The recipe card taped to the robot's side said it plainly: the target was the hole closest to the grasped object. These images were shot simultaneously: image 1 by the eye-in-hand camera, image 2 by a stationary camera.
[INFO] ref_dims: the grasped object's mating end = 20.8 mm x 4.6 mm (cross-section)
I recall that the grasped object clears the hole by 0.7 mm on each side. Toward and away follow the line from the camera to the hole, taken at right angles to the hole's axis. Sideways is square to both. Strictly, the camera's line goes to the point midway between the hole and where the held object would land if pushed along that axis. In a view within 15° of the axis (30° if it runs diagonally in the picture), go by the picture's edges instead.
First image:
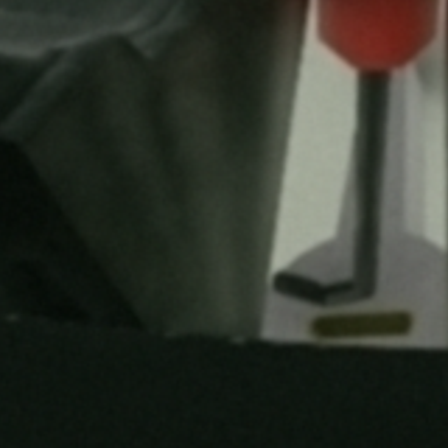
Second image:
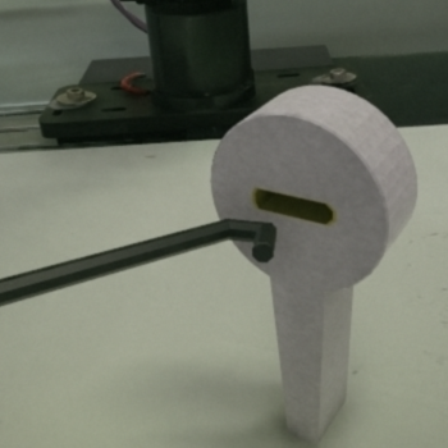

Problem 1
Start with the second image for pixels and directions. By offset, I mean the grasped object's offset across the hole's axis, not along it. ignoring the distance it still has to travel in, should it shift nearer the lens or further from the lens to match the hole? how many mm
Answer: further from the lens, 3.4 mm
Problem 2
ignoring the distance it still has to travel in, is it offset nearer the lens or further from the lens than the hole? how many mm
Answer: nearer the lens, 3.4 mm
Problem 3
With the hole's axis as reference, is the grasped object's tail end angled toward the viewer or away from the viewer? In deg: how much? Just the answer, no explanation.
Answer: 2.0° away
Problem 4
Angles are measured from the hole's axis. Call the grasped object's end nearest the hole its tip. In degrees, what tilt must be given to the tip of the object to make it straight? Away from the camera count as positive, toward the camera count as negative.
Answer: +2.0°
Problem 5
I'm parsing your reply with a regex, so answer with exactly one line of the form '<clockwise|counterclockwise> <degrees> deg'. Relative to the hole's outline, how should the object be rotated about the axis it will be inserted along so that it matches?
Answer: clockwise 5.0 deg
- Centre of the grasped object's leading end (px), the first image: (326, 299)
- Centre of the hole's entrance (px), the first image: (360, 325)
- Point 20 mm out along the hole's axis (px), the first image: (334, 278)
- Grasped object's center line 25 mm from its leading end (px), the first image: (324, 258)
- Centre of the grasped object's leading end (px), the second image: (273, 230)
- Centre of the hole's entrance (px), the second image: (292, 206)
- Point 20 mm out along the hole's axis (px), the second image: (253, 244)
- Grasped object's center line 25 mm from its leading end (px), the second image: (190, 255)
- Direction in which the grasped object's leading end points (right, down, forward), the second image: [0.74, -0.13, 0.66]
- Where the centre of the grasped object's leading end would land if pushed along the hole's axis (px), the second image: (302, 201)
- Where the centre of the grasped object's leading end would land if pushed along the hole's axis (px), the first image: (346, 334)
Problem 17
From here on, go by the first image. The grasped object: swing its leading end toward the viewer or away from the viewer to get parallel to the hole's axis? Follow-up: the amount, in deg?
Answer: 18.5° toward
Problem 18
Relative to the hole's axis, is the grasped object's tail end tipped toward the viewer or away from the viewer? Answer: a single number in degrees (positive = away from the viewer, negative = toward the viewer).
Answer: -18.5
